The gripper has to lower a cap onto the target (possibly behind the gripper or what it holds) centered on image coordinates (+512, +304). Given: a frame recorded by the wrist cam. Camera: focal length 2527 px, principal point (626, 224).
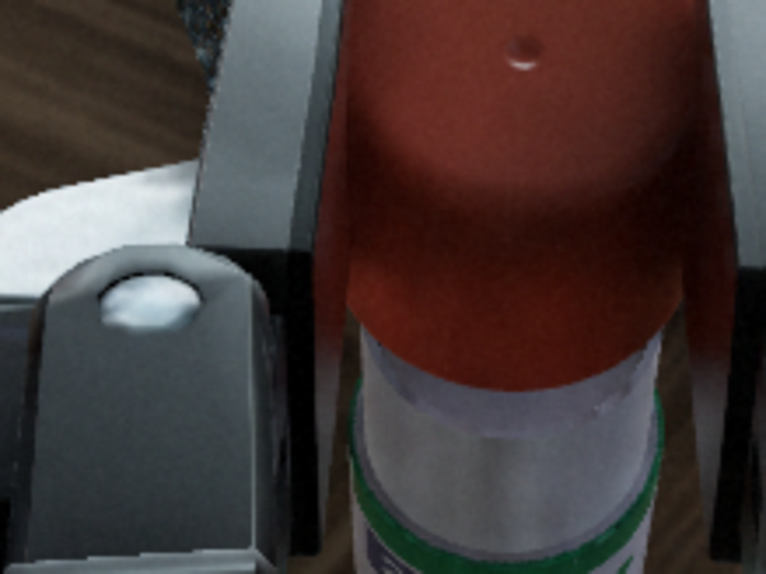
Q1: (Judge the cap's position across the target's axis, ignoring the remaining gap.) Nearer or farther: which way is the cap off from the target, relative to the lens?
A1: Nearer
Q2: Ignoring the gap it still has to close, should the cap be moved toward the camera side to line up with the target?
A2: No
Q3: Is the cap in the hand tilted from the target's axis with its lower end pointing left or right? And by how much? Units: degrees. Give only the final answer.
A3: 1° left
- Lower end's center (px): (511, 231)
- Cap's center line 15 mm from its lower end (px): (520, 110)
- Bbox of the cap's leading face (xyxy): [326, 82, 695, 393]
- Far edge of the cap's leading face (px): (519, 82)
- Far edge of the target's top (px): (519, 177)
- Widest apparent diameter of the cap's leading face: 369 px
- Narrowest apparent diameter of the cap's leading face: 310 px
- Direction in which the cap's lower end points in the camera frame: [-0.07, 0.54, 0.84]
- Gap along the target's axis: 14.4 mm
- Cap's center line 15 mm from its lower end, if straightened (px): (518, 109)
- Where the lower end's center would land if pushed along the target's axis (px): (506, 334)
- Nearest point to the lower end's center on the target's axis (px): (518, 201)
